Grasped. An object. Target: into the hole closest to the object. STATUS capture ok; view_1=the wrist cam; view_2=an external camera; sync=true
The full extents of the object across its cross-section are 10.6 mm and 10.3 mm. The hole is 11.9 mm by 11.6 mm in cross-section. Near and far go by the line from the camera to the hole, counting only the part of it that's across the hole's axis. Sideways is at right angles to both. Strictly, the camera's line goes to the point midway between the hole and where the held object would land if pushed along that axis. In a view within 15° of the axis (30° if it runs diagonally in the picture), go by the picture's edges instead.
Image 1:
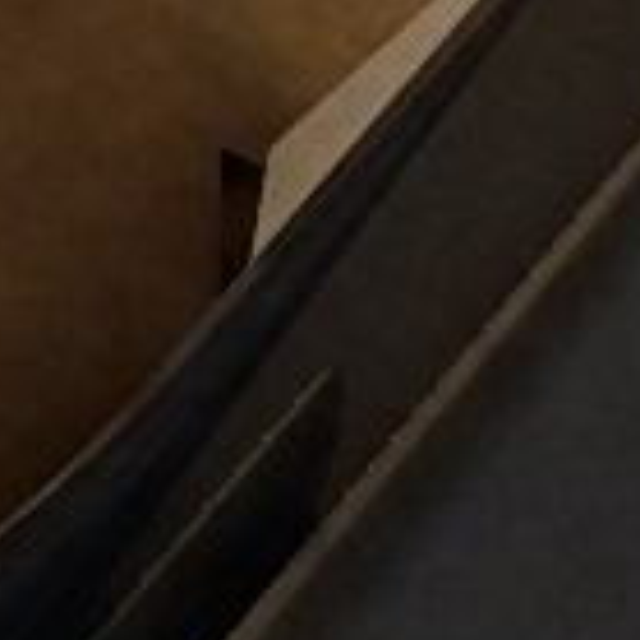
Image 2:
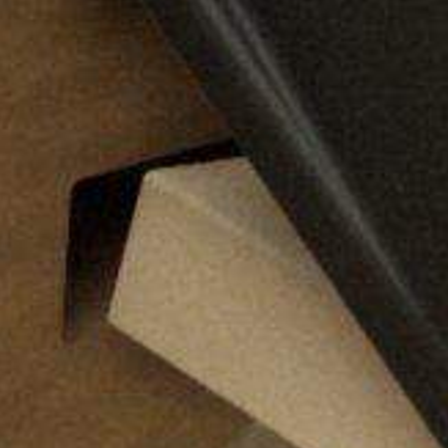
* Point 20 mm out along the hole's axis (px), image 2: (421, 398)
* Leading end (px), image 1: (345, 285)
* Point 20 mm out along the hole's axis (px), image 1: (627, 31)
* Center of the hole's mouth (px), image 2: (159, 235)
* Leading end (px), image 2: (199, 231)
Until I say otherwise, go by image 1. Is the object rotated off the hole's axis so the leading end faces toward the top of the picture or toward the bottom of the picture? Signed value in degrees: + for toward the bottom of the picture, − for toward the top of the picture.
-1
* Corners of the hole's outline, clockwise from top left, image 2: (71, 181), (250, 132), (228, 278), (60, 347)
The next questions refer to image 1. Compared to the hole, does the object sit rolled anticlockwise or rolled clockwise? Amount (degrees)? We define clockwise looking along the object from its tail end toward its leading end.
Clockwise, 8 deg
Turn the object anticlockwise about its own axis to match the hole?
Yes
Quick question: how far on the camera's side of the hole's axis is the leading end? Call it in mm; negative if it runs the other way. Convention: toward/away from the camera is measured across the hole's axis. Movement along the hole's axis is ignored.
1.5
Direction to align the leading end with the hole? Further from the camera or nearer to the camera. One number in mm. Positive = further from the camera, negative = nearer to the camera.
1.5
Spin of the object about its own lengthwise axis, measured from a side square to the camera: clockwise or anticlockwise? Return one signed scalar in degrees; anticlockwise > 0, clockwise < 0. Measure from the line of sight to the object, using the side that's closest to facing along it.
28
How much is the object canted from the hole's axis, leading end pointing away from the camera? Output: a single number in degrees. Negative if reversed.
-1
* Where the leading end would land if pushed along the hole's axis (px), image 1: (312, 314)
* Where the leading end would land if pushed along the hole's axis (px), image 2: (170, 213)
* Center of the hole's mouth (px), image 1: (323, 295)
